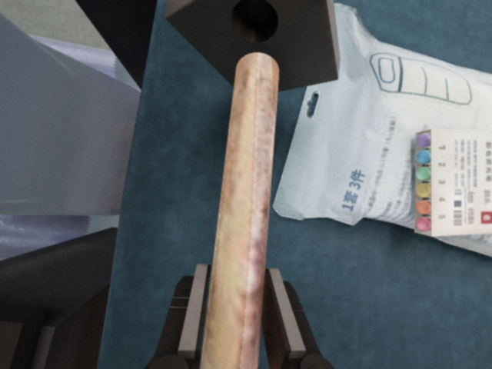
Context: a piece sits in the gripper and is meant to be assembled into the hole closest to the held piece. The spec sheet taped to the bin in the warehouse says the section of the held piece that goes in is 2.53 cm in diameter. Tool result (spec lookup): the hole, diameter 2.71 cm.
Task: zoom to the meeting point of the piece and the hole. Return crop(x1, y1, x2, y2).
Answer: crop(120, 0, 380, 260)
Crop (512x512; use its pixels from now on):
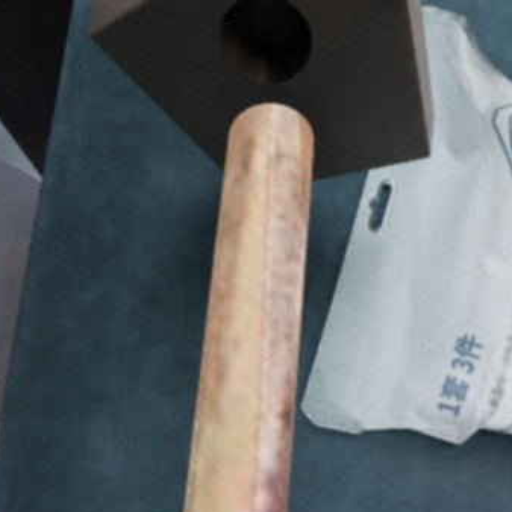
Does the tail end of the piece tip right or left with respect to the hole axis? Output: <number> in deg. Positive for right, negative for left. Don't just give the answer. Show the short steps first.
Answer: Leading end at (271, 135)
50 mm back along its center line: (256, 293)
If it were straight, that would be at (250, 298)
The difference has a component of 4.4 px right
At about 3.53 px/mm, that's 4.4 / 3.53 = 1.2 mm
Its tail end leans asin(1.2 / 50) = 1° that way, so its leading end points left
Final answer: 1
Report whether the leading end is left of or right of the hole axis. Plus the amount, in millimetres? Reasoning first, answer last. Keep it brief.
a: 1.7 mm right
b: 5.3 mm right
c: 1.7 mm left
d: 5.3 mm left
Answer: Leading end at (271, 135), hole at (265, 45)
Gap along the axis ≈ 24.0 mm
Pushed straight in, it lands at (281, 61)
Its miss has a component of 17.8 px right
Scale that way ≈ 3.35 px/mm
Offset = 17.8 / 3.35 = 5.3 mm
Final answer: b
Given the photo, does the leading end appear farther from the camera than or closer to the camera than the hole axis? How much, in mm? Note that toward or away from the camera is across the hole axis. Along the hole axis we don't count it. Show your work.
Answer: Leading end at (271, 135), hole at (265, 45)
Gap along the axis ≈ 24.0 mm
Pushed straight in, it lands at (281, 61)
Its miss has a component of 13.4 px farther from the camera
Scale that way ≈ 3.07 px/mm
Offset = 13.4 / 3.07 = 4.4 mm
Final answer: farther, 4.4 mm
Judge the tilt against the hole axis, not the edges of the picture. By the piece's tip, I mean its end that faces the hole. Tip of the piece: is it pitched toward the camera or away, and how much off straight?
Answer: Away, 6°
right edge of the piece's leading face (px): (311, 140)
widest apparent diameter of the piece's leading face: 82 px
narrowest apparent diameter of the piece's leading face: 64 px
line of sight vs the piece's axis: 48°
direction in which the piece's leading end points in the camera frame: [0.09, -0.98, 0.17]
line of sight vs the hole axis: 45°
